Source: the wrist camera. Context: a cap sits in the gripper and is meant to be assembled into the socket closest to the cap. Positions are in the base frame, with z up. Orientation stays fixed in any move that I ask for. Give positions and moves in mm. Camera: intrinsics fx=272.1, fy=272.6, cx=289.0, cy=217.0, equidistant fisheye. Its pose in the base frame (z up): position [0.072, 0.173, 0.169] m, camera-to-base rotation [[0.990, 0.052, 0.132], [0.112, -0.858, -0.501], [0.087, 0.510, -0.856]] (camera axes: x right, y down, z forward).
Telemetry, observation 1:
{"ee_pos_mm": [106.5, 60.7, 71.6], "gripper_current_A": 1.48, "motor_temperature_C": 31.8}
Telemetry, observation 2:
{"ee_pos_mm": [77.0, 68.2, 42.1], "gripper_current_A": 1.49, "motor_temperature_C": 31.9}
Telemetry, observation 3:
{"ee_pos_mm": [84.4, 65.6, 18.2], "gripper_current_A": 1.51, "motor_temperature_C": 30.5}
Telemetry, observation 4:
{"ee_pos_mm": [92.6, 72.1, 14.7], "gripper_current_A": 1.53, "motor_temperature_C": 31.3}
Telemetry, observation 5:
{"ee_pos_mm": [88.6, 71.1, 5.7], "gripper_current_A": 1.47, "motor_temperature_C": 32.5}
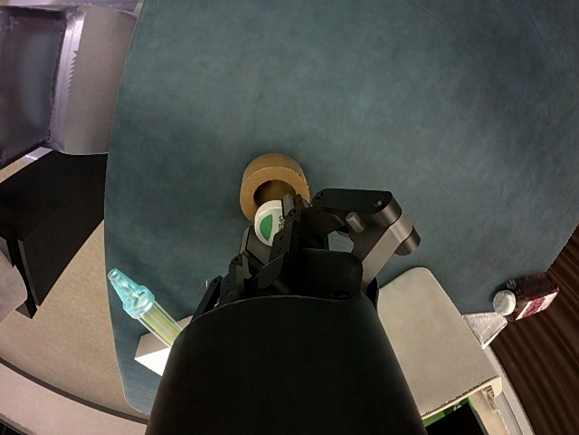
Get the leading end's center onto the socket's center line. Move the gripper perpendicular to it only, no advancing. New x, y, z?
[87.0, 85.4, 5.7]
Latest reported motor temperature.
32.5 C
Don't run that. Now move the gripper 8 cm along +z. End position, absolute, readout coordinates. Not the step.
[88.6, 71.1, 85.7]
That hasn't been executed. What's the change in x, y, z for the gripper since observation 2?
[11.6, 2.9, -36.4]
